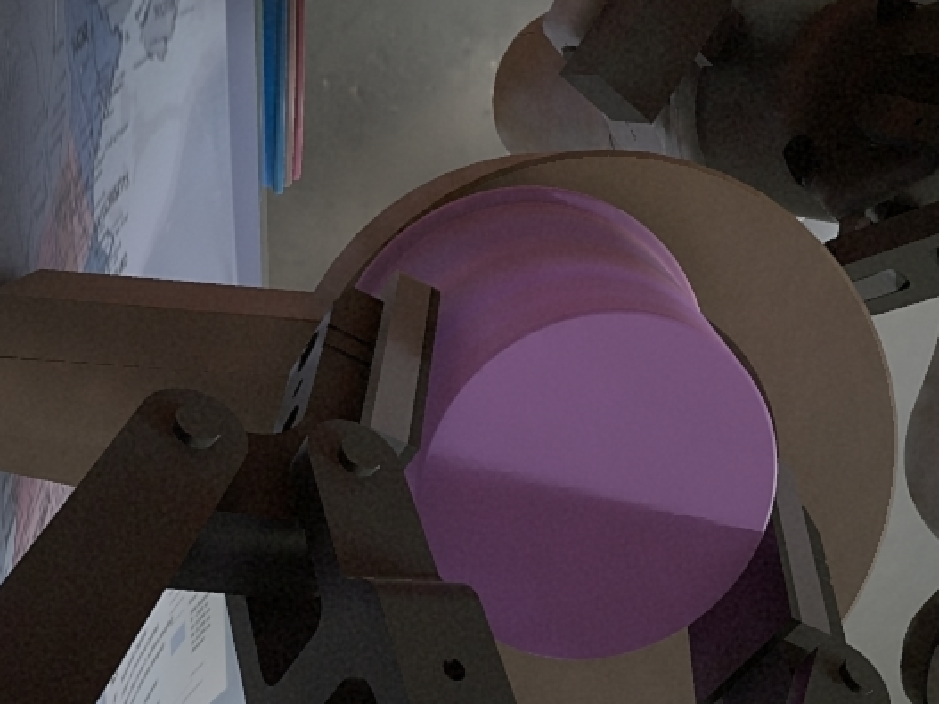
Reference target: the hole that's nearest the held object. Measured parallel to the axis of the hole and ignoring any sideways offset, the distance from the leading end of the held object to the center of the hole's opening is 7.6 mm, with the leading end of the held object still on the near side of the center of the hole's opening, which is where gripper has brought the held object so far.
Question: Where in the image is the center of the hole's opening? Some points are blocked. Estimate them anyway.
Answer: [607, 471]
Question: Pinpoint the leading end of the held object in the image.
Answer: [521, 374]
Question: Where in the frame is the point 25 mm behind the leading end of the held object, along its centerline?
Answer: [553, 421]
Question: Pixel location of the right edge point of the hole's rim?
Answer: [778, 462]
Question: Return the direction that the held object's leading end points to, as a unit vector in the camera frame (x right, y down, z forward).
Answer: [-0.22, -0.25, 0.94]
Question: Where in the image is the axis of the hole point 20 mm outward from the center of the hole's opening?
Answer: [638, 498]
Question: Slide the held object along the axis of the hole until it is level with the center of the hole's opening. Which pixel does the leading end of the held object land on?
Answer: [513, 367]
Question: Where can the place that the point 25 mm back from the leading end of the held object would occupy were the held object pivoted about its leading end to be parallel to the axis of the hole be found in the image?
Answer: [552, 399]
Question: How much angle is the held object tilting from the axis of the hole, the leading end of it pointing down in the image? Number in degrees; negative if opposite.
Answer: -8
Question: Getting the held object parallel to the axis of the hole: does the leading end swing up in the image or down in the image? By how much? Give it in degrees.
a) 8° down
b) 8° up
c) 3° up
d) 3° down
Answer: a
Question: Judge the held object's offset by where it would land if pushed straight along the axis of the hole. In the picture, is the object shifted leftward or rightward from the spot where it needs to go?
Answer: It's shifted leftward.
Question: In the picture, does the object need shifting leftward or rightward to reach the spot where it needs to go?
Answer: It needs shifting rightward.
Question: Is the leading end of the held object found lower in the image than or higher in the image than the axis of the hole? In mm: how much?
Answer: 20 mm higher
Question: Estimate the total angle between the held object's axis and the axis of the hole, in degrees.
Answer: 8
